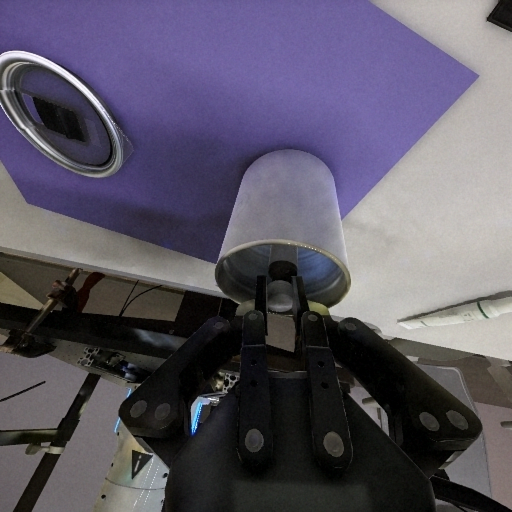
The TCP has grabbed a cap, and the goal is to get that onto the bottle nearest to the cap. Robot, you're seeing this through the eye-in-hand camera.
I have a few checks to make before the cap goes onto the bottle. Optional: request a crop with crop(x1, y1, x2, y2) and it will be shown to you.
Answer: crop(230, 240, 330, 340)
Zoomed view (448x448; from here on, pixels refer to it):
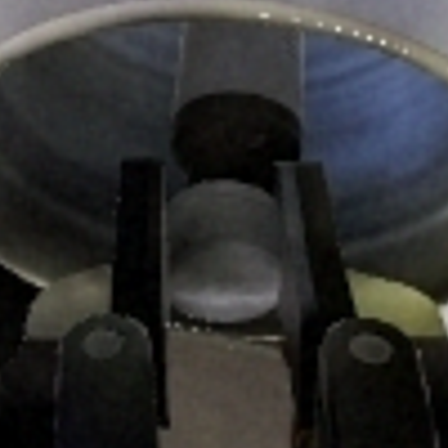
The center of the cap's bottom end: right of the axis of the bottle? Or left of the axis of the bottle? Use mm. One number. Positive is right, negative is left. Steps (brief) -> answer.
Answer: Leading end at (221, 222), bottle at (232, 197)
Gap along the axis ≈ 4.8 mm
Pushed straight on, it lands at (223, 198)
Its miss has a component of 8.5 px left
Scale that way ≈ 5.74 px/mm
Offset = 8.5 / 5.74 = 1.5 mm
Answer: -1.5
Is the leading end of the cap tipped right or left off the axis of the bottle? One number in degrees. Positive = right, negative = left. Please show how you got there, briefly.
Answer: Leading end at (221, 222)
10 mm back along its center line: (224, 268)
If it were straight, that would be at (218, 274)
The difference has a component of 5.6 px right
At about 6.08 px/mm, that's 5.6 / 6.08 = 0.9 mm
Its tail end leans asin(0.9 / 10) = 5° that way, so its leading end points left
Answer: -5
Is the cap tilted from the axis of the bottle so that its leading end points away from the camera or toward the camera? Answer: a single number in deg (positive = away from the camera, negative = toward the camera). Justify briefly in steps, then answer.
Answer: Leading end at (221, 222)
10 mm back along its center line: (224, 268)
If it were straight, that would be at (218, 274)
The difference has a component of 5.6 px toward the camera
At about 2.87 px/mm, that's 5.6 / 2.87 = 2.0 mm
Its tail end leans asin(2.0 / 10) = 12° that way, so its leading end points away from the camera
Answer: +12
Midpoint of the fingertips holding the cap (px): (221, 207)
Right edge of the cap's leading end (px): (284, 223)
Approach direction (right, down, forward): [0.13, -0.77, 0.62]
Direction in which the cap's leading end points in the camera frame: [0.04, -0.64, 0.77]
